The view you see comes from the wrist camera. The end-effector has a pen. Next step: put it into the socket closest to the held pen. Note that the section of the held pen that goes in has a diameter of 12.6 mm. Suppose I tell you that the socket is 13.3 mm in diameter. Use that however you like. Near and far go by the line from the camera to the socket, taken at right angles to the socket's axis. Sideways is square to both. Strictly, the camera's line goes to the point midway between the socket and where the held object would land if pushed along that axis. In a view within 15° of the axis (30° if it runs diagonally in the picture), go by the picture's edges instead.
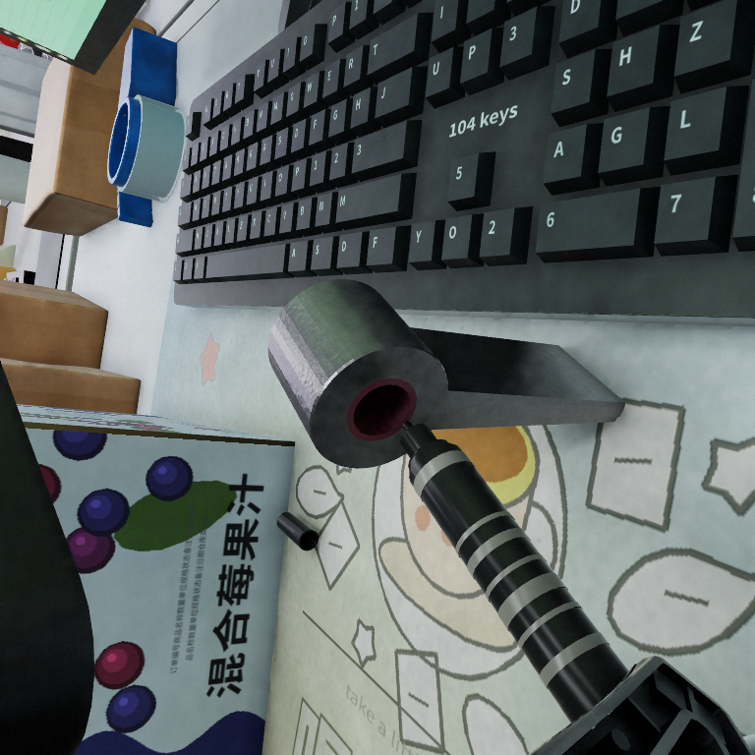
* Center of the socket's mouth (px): (382, 410)
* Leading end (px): (404, 422)
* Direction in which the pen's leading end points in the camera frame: [-0.46, -0.64, 0.62]
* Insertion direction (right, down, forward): [-0.40, -0.54, 0.74]
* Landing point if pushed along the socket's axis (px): (399, 414)
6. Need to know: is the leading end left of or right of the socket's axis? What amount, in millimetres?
3 mm right
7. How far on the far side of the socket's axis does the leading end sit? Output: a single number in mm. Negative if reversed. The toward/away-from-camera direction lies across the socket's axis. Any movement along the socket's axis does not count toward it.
4
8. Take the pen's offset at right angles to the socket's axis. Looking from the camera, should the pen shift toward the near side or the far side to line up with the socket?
Near side
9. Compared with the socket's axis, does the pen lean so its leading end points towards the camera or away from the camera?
Towards
